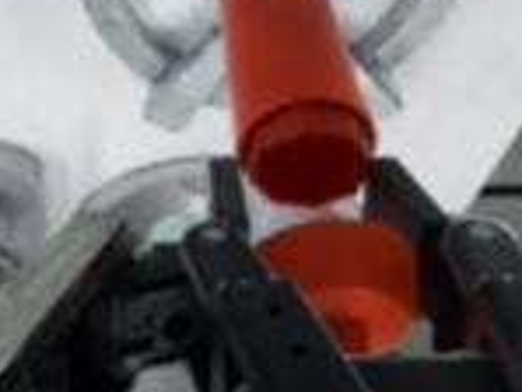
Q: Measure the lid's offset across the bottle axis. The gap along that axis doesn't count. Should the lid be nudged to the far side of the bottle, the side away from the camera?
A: Yes
